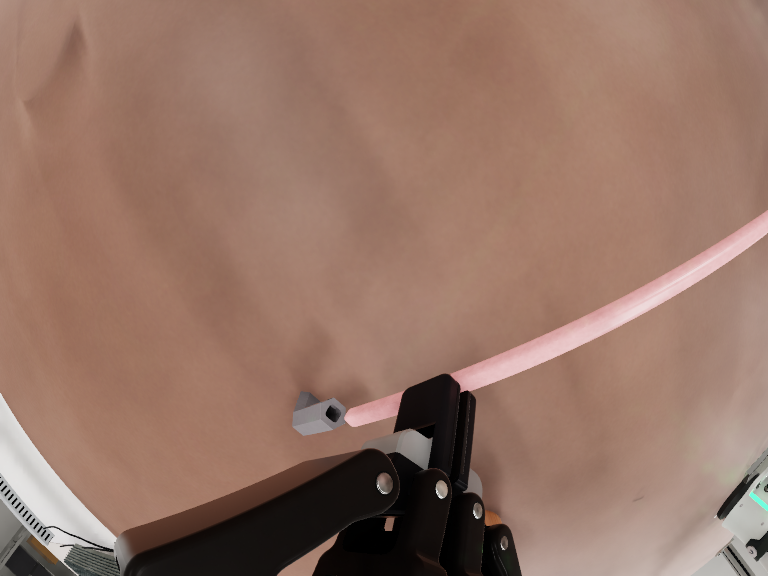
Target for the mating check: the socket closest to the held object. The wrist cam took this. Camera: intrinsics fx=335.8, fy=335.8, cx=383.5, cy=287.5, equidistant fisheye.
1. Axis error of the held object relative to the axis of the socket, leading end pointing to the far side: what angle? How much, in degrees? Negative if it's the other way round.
-5.7

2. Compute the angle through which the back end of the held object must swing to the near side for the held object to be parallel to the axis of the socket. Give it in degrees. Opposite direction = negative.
5.7

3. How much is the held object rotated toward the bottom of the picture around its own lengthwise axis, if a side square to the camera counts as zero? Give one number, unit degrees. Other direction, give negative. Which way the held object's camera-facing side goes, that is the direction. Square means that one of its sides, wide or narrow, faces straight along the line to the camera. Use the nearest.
35.7

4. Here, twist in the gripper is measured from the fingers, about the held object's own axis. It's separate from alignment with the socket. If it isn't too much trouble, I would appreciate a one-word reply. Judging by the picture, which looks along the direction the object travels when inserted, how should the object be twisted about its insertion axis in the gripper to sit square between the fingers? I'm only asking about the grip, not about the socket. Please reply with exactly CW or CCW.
CCW

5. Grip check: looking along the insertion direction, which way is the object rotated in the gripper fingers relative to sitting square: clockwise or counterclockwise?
Clockwise

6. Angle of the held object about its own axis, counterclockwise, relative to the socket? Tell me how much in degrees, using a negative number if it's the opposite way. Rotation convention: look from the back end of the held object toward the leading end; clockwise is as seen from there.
-3.4

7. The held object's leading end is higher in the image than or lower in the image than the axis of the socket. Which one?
lower

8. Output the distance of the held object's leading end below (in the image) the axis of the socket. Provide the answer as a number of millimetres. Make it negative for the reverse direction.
4.6

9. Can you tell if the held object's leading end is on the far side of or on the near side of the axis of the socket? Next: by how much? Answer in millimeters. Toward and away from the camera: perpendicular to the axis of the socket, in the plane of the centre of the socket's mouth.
near side, 4.5 mm

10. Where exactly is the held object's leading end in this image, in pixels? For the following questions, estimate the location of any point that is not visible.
(349, 418)

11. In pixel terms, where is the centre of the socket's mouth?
(333, 413)

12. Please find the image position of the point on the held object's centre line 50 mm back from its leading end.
(435, 391)

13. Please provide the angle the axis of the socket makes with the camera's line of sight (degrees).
33.5°

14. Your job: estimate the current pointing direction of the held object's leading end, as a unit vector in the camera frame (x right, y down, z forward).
[-0.70, 0.45, 0.55]

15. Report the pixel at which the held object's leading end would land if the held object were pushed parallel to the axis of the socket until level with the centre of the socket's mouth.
(328, 423)

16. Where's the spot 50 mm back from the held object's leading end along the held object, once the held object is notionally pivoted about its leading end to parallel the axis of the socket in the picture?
(428, 395)
